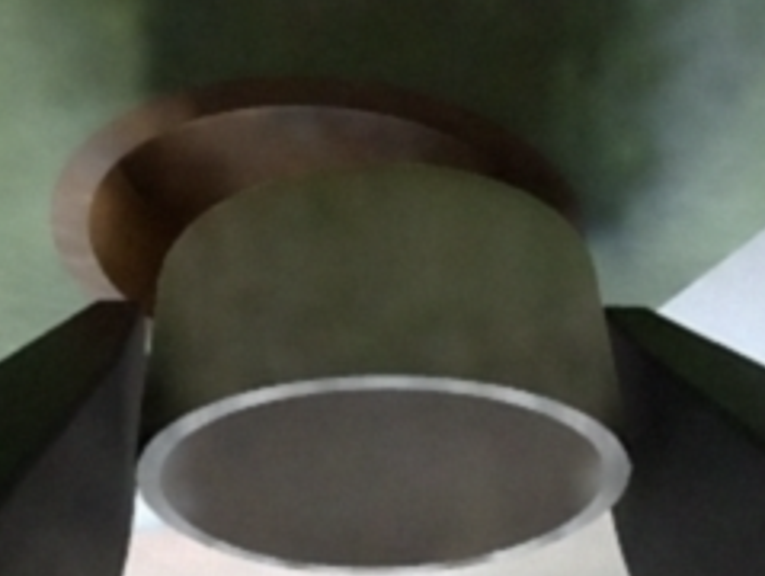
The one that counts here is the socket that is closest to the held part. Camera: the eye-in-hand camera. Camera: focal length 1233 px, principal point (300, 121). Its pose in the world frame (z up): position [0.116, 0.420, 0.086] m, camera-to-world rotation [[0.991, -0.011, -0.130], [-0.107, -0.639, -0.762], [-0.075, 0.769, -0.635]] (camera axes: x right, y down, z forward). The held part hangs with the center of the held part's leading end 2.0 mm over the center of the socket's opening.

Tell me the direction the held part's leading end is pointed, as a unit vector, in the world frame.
[-0.06, 0.02, -1.00]
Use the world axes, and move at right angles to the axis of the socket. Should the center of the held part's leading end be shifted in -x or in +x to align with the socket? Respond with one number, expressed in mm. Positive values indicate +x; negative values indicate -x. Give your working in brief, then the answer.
Move right ≈ -5.4 mm, along [0.99, -0.11, 0.00]
Move away from the camera ≈ 0.2 mm, along [-0.11, -0.99, 0.00]
x: -5.4 × 0.99 + 0.2 × -0.11 = -5.4 mm
So: -5.4
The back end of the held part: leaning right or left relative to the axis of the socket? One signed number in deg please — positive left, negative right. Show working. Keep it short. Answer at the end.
Leading end at (375, 278)
10 mm back along its center line: (378, 382)
If it were straight, that would be at (371, 381)
The difference has a component of 6.9 px right
At about 12.03 px/mm, that's 6.9 / 12.03 = 0.6 mm
Its back end leans asin(0.6 / 10) = 3° that way, so its leading end points left
So: -3
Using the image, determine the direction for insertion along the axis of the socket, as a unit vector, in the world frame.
[0.00, 0.00, -1.00]
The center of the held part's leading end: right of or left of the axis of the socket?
right
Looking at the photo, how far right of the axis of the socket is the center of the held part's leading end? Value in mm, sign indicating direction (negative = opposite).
5.4
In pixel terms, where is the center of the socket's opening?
(316, 257)
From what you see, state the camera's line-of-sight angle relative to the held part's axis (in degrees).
59°
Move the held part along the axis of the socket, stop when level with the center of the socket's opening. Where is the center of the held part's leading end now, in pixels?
(376, 260)
